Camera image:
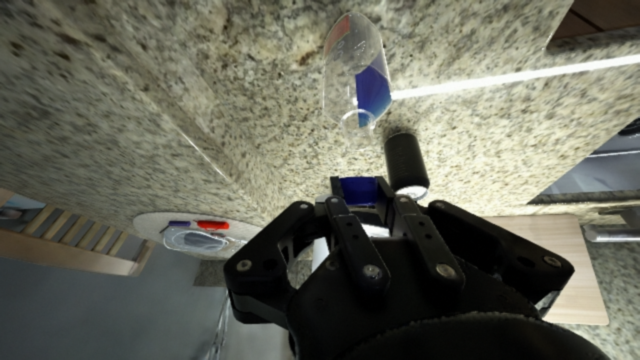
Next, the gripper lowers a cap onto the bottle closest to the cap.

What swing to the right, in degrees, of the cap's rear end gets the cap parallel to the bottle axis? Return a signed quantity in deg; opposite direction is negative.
2
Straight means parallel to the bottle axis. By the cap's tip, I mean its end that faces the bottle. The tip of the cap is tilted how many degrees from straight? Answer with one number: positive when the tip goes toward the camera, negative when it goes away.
+26°
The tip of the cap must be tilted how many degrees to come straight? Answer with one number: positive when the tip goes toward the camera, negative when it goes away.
-26°
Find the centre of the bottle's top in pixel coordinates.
(358, 141)
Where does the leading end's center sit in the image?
(356, 179)
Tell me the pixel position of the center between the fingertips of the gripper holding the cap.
(354, 186)
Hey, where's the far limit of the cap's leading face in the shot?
(357, 181)
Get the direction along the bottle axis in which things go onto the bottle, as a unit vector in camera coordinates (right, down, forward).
[0.05, -0.84, 0.55]
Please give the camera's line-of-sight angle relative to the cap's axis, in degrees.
83
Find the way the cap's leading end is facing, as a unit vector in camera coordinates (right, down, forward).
[0.00, -0.99, 0.12]
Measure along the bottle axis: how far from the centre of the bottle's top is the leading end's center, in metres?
0.038 m
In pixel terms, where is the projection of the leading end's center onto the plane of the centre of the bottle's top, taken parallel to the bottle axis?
(354, 142)
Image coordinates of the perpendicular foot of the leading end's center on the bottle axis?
(361, 177)
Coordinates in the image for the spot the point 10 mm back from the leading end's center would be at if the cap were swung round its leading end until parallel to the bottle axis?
(357, 190)
